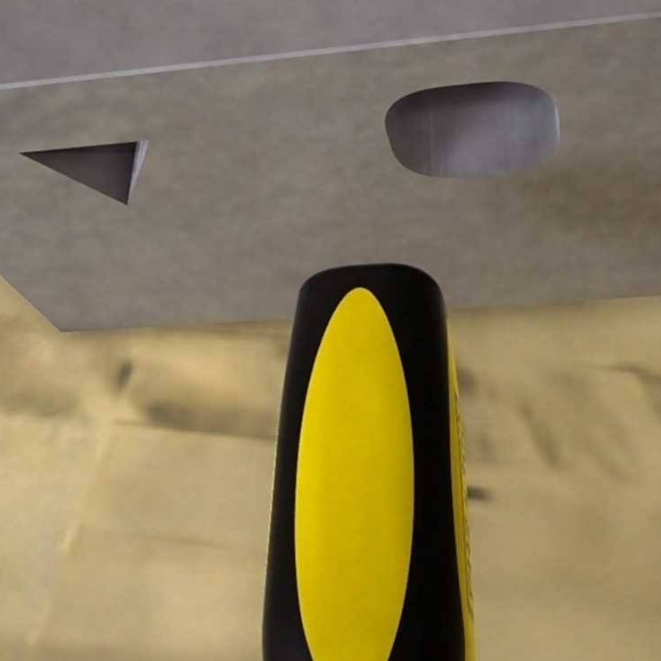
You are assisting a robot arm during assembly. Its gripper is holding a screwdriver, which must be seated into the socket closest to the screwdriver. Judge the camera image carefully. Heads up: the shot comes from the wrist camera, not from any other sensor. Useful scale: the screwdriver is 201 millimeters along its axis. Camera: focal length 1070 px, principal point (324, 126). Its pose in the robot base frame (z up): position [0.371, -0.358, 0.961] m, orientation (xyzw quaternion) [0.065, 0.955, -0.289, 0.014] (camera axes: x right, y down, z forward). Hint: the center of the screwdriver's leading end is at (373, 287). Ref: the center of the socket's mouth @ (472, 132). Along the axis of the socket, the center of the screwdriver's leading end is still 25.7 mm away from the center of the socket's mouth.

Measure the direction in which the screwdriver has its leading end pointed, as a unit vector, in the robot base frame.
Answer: [-0.15, -0.99, -0.08]
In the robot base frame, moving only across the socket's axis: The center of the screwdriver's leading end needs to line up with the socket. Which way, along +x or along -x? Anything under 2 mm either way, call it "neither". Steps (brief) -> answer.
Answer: Move right ≈ 16.7 mm, along [-0.99, 0.14, 0.03]
Move farther from the camera ≈ -4.6 mm, along [-0.03, 0.00, -1.00]
x: 16.7 × -0.99 + -4.6 × -0.03 = -16.4 mm
=> -x
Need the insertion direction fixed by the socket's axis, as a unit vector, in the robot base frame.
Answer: [-0.14, -0.99, 0.00]
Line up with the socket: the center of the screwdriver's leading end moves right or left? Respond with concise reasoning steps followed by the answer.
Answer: Leading end at (373, 287), socket at (472, 132)
Gap along the axis ≈ 25.7 mm
Pushed straight in, it lands at (373, 150)
Its miss has a component of 99.2 px left
Scale that way ≈ 5.95 px/mm
Offset = 99.2 / 5.95 = 16.7 mm
=> right
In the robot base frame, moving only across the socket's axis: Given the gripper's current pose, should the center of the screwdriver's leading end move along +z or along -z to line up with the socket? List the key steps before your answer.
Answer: Move right ≈ 16.7 mm, along [-0.99, 0.14, 0.03]
Move farther from the camera ≈ -4.6 mm, along [-0.03, 0.00, -1.00]
z: 16.7 × 0.03 + -4.6 × -1.0 = 5.1 mm
=> +z
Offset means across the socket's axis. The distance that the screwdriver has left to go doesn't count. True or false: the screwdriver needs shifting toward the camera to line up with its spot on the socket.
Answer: True
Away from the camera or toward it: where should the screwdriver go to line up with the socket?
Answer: Toward it
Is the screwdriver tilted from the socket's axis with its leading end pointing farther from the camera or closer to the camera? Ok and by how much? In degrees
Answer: farther, 4 degrees
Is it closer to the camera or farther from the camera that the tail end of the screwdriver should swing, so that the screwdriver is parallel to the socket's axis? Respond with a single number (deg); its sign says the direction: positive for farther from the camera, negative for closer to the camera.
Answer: 4
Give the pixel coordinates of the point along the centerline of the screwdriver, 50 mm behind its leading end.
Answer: (369, 628)
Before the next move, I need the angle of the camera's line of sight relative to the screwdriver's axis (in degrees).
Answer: 61 degrees
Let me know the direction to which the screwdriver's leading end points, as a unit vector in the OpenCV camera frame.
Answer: [0.04, -0.79, 0.61]
